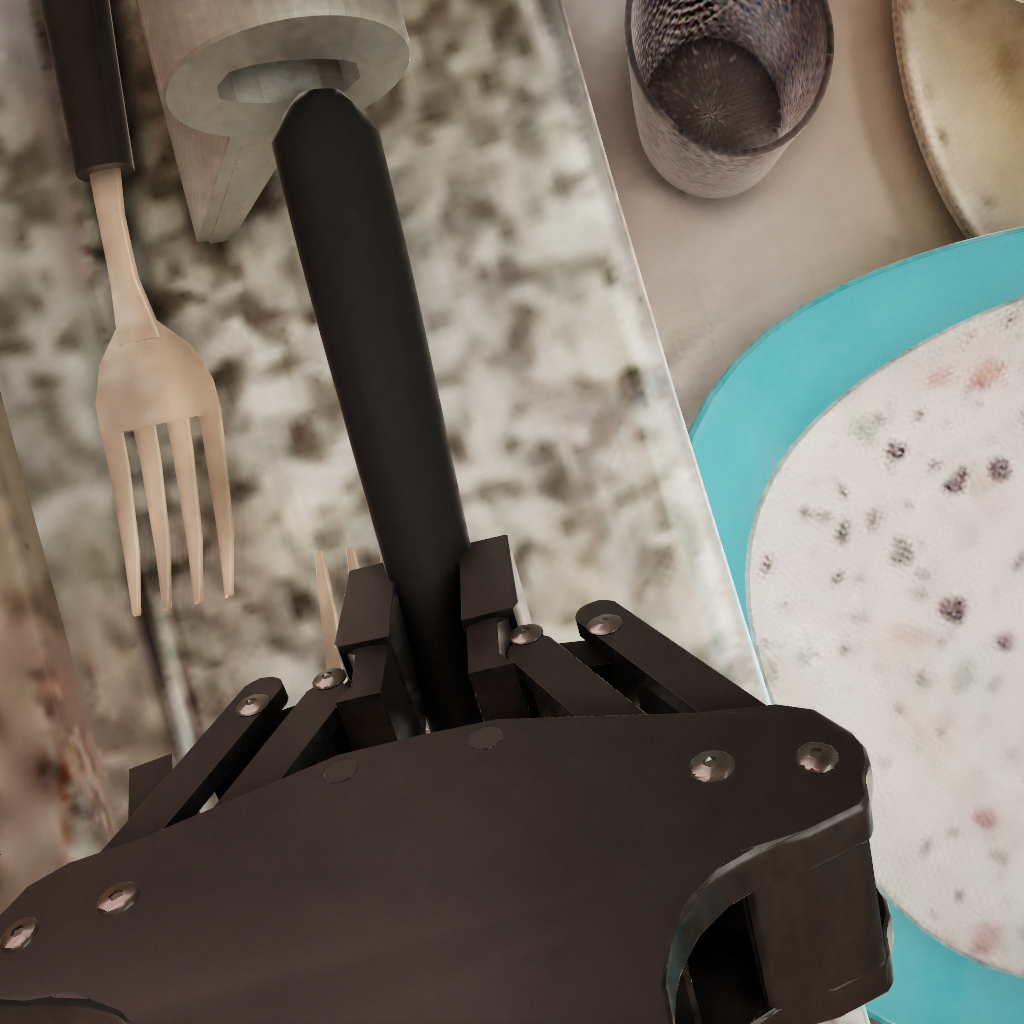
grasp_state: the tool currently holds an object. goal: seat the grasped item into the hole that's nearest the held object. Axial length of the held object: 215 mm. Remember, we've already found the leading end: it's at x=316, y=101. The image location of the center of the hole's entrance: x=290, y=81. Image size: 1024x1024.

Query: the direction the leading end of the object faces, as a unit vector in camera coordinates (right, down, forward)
[-0.24, -0.97, 0.07]
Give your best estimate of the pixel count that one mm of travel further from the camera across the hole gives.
3.1
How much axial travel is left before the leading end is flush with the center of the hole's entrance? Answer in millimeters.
2 mm
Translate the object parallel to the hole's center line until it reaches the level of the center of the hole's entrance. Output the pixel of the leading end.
x=313, y=89
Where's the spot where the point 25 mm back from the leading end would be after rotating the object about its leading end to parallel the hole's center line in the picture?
x=358, y=260
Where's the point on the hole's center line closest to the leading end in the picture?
x=293, y=93
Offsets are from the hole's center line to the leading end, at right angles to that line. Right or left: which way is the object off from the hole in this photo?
It's off to the right.
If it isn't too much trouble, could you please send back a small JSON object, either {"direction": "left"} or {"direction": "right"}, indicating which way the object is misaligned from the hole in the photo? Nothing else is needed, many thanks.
{"direction": "right"}
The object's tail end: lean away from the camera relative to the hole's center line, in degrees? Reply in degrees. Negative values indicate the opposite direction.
-0.8
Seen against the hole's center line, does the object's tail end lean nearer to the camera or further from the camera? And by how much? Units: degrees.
0.8 degrees nearer
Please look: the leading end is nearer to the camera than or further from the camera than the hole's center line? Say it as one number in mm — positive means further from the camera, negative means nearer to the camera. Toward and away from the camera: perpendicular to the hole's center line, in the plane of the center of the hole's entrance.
4
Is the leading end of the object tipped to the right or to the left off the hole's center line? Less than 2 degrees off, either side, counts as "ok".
ok
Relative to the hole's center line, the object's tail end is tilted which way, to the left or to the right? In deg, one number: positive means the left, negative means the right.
1.0
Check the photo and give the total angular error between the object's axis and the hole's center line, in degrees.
1.3
